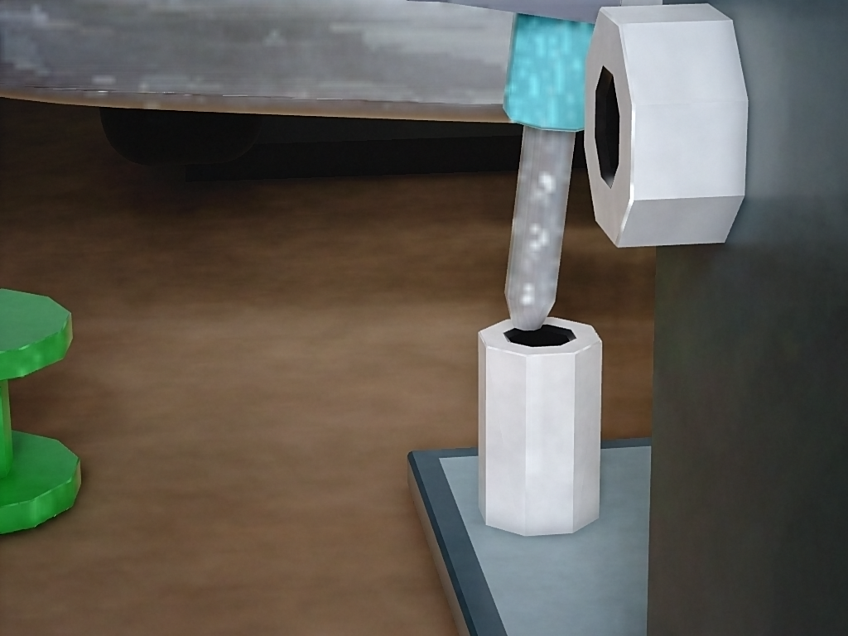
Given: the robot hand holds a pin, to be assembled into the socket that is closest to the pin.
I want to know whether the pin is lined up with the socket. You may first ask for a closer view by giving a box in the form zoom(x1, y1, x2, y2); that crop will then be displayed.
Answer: zoom(390, 120, 640, 370)
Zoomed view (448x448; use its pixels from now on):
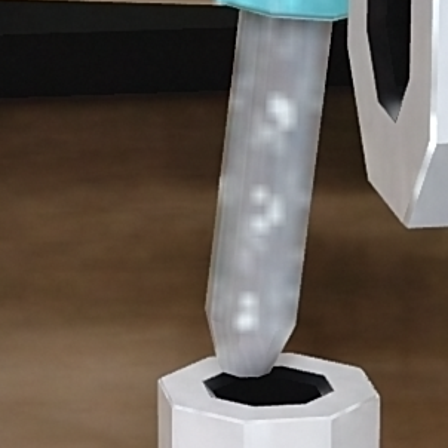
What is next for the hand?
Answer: Tilt the pin's upper end 6 degrees left, pivoting on its lower end. Shift the pin 0.0026 m right. Then guide it straight in.
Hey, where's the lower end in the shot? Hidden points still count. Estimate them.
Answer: [243, 370]
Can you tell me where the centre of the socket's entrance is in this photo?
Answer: [268, 386]
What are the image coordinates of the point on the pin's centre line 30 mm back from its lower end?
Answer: [276, 95]
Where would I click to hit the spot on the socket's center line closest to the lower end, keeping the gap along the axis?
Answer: [268, 371]
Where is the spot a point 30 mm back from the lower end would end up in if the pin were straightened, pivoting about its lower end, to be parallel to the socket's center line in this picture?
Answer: [245, 93]
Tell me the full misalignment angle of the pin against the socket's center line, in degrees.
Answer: 6 degrees
